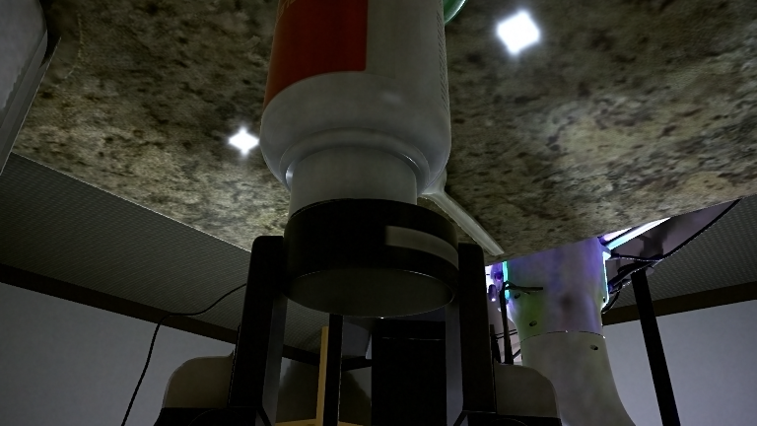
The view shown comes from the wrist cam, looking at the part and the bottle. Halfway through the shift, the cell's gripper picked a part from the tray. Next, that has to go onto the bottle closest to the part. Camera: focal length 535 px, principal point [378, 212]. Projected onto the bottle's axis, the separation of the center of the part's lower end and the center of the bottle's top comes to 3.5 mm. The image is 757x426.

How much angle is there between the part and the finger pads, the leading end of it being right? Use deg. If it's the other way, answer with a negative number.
0
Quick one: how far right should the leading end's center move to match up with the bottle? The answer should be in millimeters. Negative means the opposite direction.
-4
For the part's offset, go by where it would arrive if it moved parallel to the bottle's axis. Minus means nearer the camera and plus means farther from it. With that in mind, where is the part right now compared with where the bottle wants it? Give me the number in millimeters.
-5 mm
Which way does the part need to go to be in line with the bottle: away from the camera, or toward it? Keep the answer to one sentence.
It needs to go away from the camera.
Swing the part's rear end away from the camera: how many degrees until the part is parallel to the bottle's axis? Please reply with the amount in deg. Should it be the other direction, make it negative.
-3
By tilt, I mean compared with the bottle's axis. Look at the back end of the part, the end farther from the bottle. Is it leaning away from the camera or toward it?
Away
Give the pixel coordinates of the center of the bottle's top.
[352, 231]
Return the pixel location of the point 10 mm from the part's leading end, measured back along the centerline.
[369, 277]
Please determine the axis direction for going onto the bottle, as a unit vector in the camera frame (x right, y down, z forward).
[0.02, -0.88, 0.48]
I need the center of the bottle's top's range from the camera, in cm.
13.0 cm
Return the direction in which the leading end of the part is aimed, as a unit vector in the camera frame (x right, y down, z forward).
[0.02, -0.90, 0.43]
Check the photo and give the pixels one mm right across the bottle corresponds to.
4.1
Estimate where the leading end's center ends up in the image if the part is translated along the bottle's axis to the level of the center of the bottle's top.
[371, 223]
